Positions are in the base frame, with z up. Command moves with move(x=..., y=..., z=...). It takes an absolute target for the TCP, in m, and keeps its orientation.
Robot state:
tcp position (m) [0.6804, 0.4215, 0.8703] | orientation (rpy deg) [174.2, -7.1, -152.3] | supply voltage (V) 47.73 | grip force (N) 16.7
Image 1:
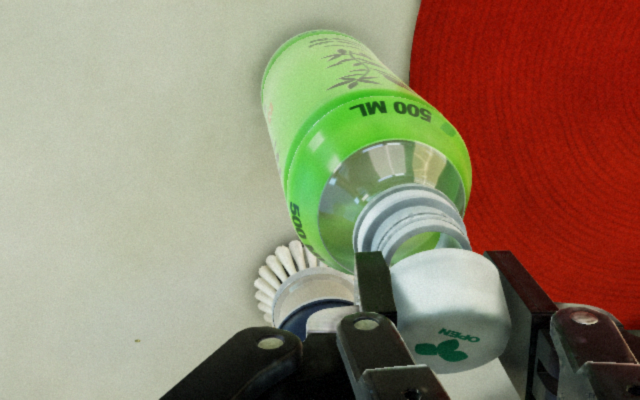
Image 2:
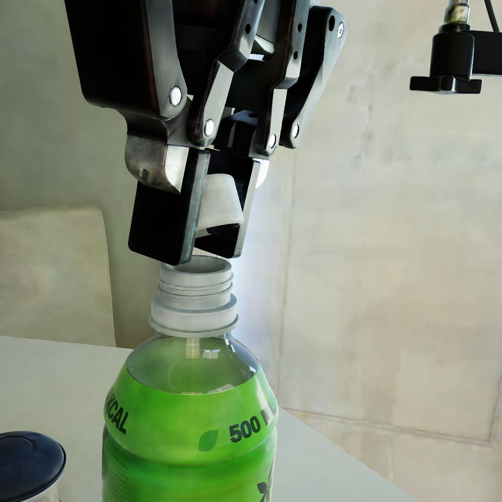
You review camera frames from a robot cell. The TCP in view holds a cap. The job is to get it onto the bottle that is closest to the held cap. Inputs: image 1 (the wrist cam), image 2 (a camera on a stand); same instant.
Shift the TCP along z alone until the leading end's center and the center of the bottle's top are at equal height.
move(x=0.6804, y=0.4215, z=0.8588)
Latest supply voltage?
47.73 V
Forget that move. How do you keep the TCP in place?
move(x=0.6804, y=0.4215, z=0.8703)
